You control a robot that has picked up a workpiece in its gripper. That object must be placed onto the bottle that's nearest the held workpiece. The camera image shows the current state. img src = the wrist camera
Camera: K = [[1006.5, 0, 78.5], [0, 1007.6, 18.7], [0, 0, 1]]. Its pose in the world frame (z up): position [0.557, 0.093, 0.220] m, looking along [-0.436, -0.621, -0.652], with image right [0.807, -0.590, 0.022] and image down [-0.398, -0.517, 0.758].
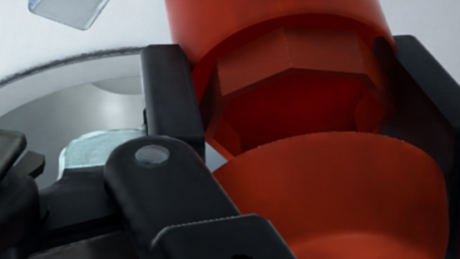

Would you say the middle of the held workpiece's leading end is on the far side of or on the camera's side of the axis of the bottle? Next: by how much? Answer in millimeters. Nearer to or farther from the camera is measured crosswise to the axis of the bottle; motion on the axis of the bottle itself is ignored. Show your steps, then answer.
Leading end at (313, 203), bottle at (298, 124)
Gap along the axis ≈ 16.6 mm
Pushed straight on, it lands at (294, 106)
Its miss has a component of 19.2 px towards the camera
Scale that way ≈ 3.71 px/mm
Offset = 19.2 / 3.71 = 5.2 mm
Answer: Camera's side, 5.2 mm
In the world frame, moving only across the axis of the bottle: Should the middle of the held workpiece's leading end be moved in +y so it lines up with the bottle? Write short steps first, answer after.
Move right ≈ 0.1 mm, along [0.94, -0.35, 0.00]
Move away from the camera ≈ 5.2 mm, along [-0.35, -0.94, 0.00]
y: 0.1 × -0.35 + 5.2 × -0.94 = -4.9 mm
Answer: No
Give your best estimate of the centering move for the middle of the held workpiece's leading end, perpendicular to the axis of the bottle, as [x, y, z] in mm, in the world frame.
[-1.7, -4.9, 0.0]
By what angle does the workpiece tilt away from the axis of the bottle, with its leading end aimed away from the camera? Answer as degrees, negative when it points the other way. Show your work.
If it were straight, the workpiece would be seen about 61° from end-on
It's seen about 60° from end-on
Its rear end leans 61 - 60 = 1° towards the camera, so its leading end points away from the camera
Answer: 1
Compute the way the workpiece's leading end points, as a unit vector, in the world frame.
[0.00, -0.02, -1.00]
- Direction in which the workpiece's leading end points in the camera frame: [-0.01, -0.75, 0.66]
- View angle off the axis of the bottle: 57°
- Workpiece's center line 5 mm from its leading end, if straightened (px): (320, 235)
